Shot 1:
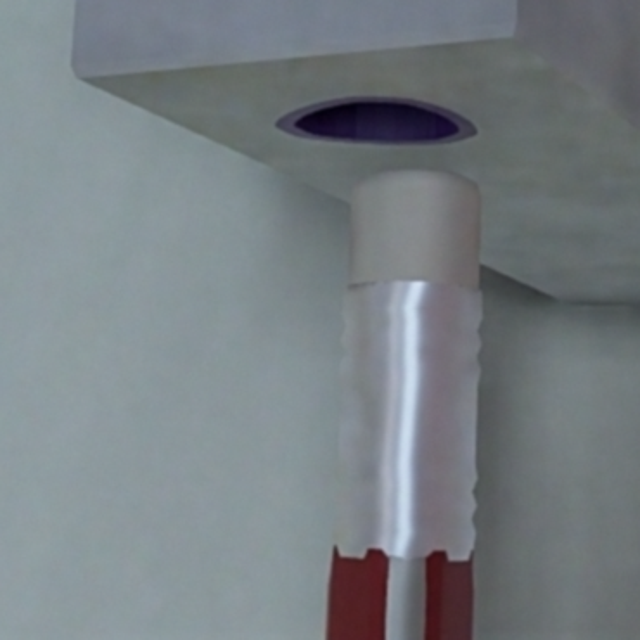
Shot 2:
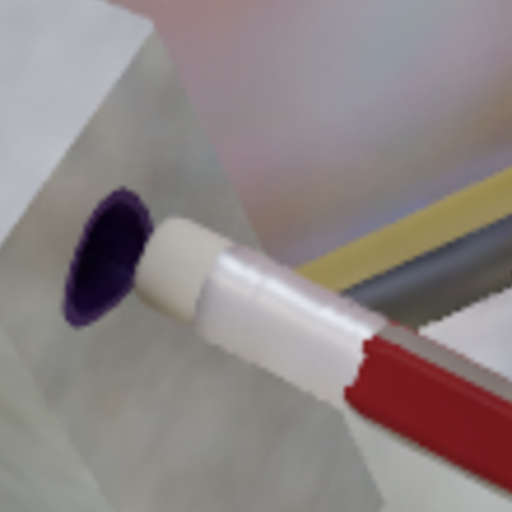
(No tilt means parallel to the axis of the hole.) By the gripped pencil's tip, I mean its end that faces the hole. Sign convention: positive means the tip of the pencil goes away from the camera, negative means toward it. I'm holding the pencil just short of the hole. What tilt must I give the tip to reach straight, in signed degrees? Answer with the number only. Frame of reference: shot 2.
2.4
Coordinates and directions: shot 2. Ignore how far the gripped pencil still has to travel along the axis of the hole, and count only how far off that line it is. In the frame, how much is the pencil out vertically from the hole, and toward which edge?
1.6 mm, toward the top edge
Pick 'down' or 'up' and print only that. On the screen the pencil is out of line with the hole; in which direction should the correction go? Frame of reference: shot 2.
down
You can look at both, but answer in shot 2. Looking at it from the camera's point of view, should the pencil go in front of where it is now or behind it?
front
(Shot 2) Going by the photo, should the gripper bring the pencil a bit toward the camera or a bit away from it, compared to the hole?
A bit toward the camera, 1.5 mm.
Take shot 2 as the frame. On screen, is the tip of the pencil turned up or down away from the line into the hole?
up
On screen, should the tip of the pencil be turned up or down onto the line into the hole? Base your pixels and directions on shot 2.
down
